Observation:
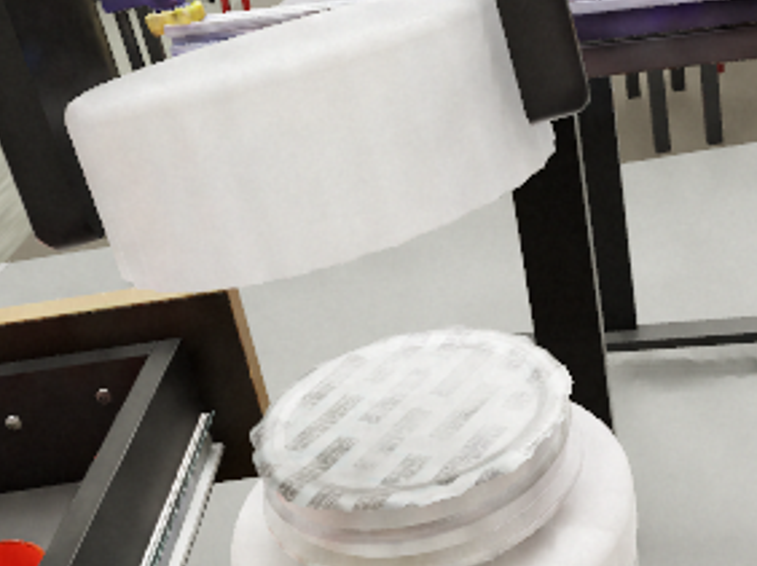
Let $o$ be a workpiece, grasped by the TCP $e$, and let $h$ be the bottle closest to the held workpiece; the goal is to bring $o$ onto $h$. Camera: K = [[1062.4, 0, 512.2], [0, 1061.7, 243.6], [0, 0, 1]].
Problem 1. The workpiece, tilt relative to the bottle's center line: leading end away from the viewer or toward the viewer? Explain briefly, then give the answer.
If it were straight, the workpiece would be seen about 69° from end-on
It's seen about 77° from end-on
Its upper end leans 77 - 69 = 8° away from the viewer, so its leading end points toward the viewer
Answer: toward

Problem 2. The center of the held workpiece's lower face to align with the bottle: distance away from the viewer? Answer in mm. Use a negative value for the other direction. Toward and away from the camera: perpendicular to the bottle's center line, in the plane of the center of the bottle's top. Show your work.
Leading end at (342, 198), bottle at (409, 403)
Gap along the axis ≈ 28.0 mm
Pushed straight on, it lands at (390, 398)
Its miss has a component of 9.0 px away from the viewer
Scale that way ≈ 4.17 px/mm
Offset = 9.0 / 4.17 = 2.2 mm
Answer: -2.2

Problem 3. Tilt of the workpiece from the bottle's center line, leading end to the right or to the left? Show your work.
Leading end at (342, 198)
10 mm back along its center line: (315, 116)
If it were straight, that would be at (323, 117)
The difference has a component of 7.2 px to the left
At about 8.94 px/mm, that's 7.2 / 8.94 = 0.8 mm
Its upper end leans asin(0.8 / 10) = 5° that way, so its leading end points to the right
Answer: right
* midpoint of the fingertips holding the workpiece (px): (334, 195)
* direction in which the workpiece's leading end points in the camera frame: [0.25, 0.92, 0.31]
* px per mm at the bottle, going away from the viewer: 4.2
